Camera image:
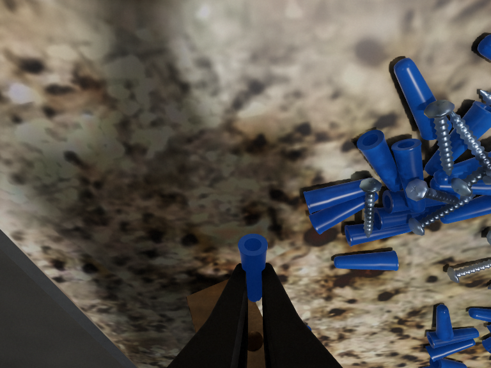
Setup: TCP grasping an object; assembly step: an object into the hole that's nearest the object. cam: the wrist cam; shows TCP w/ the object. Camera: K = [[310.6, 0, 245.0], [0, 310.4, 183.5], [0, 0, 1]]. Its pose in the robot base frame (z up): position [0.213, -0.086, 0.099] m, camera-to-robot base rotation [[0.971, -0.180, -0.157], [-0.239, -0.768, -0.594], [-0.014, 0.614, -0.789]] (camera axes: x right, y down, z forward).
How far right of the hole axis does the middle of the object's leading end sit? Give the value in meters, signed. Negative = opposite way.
0.004

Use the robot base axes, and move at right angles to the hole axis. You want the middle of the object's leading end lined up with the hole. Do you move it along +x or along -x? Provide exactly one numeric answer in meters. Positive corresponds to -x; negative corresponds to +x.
0.004

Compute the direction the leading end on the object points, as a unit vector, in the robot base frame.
[-0.20, -0.98, 0.03]

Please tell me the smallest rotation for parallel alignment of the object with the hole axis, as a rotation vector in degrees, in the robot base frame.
[1, 0, 5]

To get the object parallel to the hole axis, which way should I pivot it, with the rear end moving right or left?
Left

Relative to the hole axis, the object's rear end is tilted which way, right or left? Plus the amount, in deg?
5° right

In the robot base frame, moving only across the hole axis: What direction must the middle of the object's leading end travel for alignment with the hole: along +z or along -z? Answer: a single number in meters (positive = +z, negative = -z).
0.000

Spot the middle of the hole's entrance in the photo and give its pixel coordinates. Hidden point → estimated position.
(253, 341)

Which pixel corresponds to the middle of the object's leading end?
(254, 297)

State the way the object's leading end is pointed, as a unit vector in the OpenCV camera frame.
[0.04, 0.80, 0.59]

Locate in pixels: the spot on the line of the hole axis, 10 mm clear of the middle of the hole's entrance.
(250, 329)

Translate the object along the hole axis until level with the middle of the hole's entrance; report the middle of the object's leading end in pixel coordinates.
(262, 339)
